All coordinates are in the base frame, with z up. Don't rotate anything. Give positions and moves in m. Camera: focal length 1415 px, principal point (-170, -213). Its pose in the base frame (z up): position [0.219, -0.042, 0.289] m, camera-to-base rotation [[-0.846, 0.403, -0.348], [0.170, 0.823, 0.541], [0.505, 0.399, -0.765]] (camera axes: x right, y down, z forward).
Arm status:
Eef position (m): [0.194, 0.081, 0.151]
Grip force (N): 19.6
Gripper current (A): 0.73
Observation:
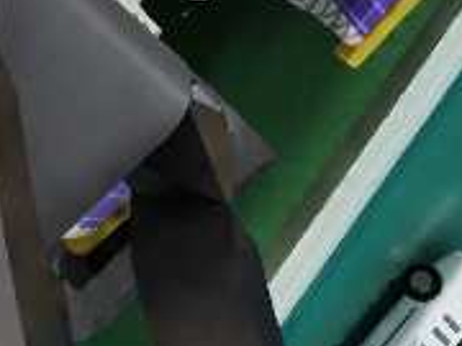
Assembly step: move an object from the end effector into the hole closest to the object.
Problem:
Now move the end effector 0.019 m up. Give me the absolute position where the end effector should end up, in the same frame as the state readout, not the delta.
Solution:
[0.194, 0.081, 0.170]

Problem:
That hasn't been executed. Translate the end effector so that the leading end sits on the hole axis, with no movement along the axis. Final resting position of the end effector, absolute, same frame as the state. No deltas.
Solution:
[0.204, 0.090, 0.151]
